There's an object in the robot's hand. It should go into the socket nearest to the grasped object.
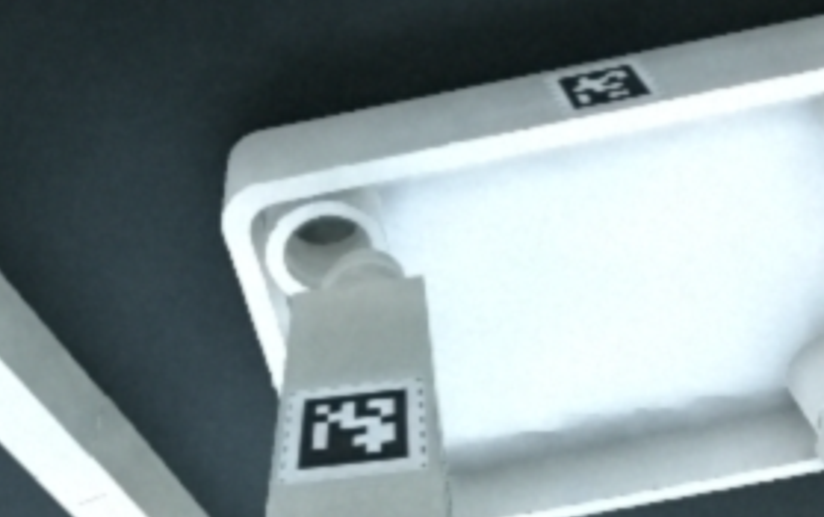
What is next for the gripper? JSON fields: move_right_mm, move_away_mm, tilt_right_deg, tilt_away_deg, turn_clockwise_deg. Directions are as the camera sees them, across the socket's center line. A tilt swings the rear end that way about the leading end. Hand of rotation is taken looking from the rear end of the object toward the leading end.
{"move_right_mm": -9.4, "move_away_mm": -0.8, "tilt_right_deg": 4, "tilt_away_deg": 3, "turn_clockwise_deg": 0}
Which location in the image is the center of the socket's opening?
[329, 255]
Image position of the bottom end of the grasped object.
[367, 281]
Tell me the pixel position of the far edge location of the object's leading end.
[370, 313]
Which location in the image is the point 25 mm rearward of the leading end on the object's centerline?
[367, 335]
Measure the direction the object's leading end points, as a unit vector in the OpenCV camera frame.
[-0.03, -0.58, 0.81]
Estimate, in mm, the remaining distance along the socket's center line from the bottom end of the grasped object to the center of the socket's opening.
13 mm
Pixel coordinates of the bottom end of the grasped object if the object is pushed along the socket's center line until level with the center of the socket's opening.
[364, 255]
